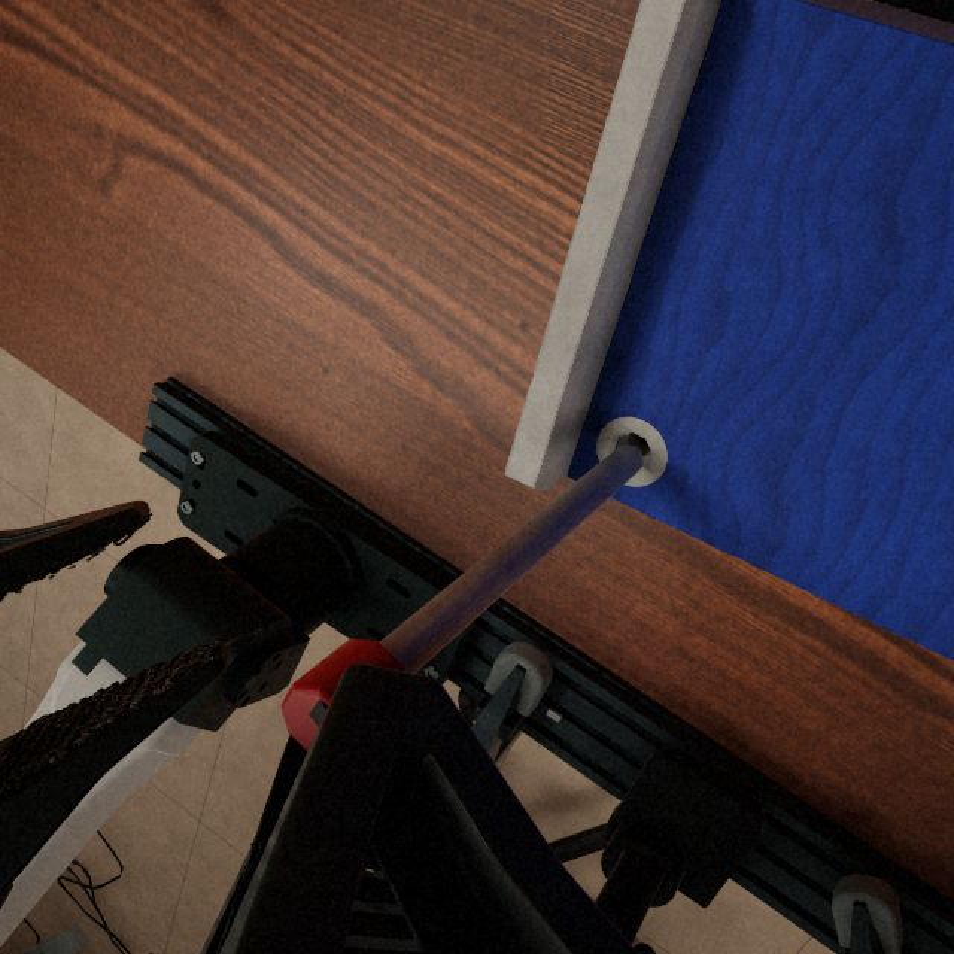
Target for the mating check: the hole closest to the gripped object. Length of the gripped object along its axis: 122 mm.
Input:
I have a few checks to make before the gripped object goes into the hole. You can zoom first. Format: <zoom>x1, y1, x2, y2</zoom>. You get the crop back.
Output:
<zoom>580, 360, 730, 510</zoom>
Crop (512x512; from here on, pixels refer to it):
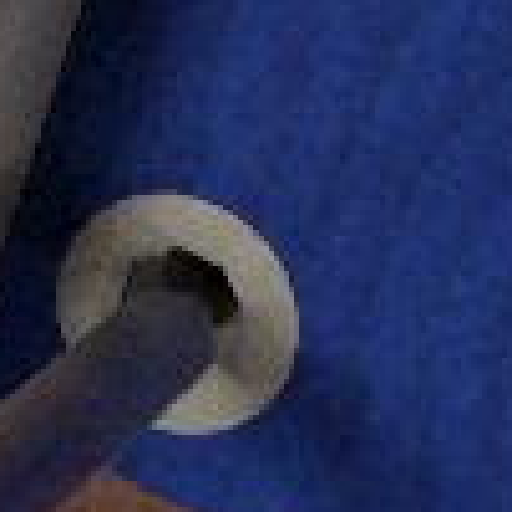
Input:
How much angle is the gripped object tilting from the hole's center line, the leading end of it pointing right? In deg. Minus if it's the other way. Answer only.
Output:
2
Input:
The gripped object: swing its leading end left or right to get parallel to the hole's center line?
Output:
left
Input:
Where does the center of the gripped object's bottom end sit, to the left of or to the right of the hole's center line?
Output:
right
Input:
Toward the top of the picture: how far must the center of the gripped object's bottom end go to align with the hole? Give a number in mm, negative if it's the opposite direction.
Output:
-1.3
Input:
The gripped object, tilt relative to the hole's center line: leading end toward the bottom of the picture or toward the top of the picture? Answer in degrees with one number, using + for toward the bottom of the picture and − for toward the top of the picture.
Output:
1
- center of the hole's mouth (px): (175, 314)
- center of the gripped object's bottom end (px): (191, 316)
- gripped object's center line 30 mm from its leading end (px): (15, 469)
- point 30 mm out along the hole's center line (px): (11, 474)
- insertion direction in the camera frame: [0.47, -0.36, 0.81]
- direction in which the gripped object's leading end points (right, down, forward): [0.50, -0.34, 0.80]
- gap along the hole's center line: 2.8 mm
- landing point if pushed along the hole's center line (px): (205, 302)
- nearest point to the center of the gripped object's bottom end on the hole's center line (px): (161, 328)
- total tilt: 2°
